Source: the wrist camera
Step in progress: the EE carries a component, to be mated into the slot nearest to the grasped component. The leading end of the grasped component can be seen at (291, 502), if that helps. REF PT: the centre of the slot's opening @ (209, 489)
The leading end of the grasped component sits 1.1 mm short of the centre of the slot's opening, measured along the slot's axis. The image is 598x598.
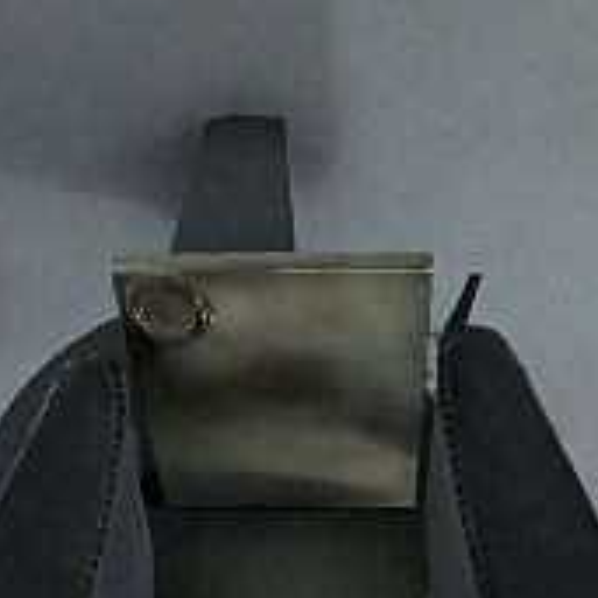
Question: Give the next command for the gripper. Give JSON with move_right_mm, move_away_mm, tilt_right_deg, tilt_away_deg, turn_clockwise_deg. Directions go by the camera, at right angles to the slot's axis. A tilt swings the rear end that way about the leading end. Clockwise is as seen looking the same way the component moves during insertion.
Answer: {"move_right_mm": -5.8, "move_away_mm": 3.4, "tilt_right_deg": 0, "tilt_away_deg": 1, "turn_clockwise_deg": 1}
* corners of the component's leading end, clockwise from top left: (170, 495), (413, 492), (414, 508), (169, 511)
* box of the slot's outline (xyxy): [70, 468, 350, 509]
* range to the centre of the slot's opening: 10.6 cm
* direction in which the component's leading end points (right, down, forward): [0.09, 0.57, 0.81]
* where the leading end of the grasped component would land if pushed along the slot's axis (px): (292, 509)
